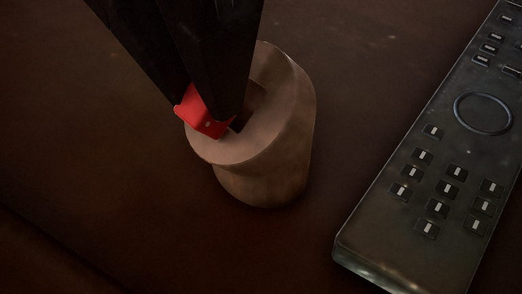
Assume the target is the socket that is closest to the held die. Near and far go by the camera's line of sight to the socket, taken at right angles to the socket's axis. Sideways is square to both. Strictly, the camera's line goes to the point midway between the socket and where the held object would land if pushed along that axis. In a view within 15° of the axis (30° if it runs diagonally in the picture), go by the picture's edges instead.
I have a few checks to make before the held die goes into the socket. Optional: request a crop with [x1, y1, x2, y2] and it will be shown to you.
[150, 20, 320, 190]
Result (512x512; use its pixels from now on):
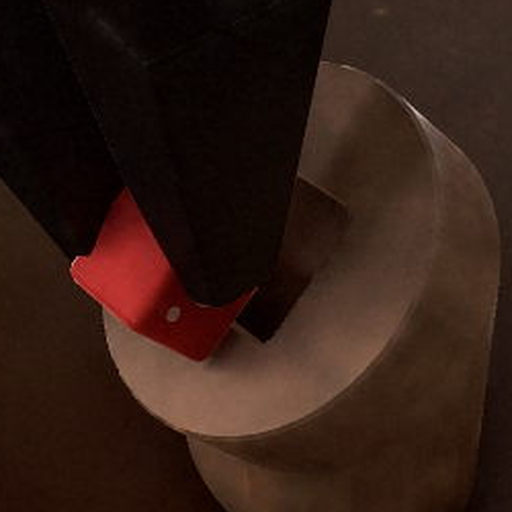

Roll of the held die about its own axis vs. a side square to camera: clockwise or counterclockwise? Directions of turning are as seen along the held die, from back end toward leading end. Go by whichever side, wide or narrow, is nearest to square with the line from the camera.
Clockwise
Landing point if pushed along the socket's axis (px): (209, 293)

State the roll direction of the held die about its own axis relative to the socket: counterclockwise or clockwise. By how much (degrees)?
Clockwise, 2°
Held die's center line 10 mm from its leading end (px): (153, 261)
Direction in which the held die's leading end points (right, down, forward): [0.52, 0.28, 0.81]

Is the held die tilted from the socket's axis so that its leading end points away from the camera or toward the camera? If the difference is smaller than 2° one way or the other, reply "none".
none

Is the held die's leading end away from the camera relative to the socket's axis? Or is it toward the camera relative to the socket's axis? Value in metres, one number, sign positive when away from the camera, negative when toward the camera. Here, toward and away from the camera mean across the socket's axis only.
0.003
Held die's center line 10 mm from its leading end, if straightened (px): (153, 261)

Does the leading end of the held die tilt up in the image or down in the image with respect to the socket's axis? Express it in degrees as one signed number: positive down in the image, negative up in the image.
0
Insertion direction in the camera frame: [0.52, 0.29, 0.80]

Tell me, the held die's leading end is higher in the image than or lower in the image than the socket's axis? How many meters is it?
Lower, 0.008 m
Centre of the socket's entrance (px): (258, 244)
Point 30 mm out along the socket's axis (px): (93, 138)

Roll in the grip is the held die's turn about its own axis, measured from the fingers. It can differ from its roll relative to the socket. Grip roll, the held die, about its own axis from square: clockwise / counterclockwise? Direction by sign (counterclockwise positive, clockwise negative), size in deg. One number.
-20
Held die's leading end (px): (205, 290)
